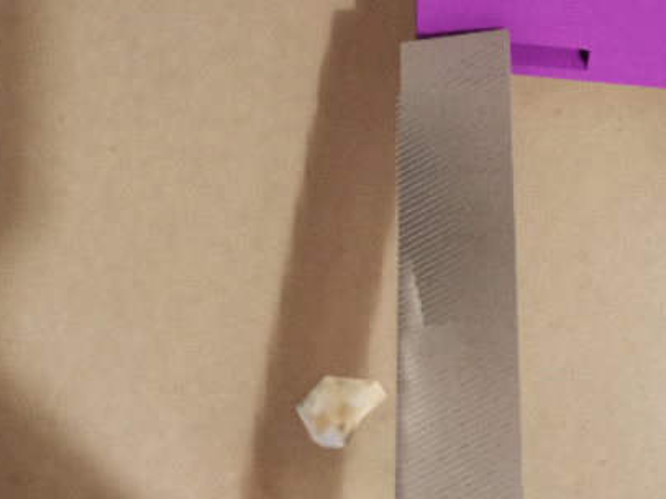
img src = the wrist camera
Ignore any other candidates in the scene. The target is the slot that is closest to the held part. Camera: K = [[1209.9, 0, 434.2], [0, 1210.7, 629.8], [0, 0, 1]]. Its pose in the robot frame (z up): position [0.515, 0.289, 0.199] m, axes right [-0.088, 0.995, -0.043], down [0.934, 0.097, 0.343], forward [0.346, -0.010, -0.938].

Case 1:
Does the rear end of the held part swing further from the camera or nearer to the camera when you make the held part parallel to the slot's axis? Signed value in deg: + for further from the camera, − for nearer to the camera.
-1
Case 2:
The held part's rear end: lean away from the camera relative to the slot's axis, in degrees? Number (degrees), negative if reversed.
+1
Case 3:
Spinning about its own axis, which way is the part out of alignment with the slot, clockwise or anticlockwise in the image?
It's out anticlockwise.
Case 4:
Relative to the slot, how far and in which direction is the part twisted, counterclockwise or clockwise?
It's twisted 7° counterclockwise.
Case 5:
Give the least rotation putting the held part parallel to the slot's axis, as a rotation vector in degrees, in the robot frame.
[3, -1, -5]
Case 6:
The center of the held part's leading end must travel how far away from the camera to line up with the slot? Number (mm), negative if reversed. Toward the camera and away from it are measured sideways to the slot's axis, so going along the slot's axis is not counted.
+5.7
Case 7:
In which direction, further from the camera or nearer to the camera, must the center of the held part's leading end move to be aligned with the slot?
Further
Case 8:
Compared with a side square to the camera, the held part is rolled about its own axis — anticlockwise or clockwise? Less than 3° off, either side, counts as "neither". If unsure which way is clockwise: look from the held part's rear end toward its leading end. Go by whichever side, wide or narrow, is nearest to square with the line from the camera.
Anticlockwise
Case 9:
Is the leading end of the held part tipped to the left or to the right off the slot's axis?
Left
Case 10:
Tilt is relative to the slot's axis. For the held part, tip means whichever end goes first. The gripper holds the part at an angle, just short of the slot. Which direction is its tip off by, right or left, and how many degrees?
Left, 5 degrees
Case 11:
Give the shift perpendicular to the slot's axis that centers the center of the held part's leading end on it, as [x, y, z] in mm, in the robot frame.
[3.2, 13.8, -4.9]
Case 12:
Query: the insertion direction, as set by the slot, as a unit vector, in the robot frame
[-0.84, 0.00, -0.55]
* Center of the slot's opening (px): [529, 55]
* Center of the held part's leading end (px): [455, 39]
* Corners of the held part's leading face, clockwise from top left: [400, 36], [508, 27], [510, 42], [404, 50]
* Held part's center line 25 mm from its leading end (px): [455, 162]
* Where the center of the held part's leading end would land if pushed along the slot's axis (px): [457, 26]
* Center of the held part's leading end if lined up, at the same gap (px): [528, 68]
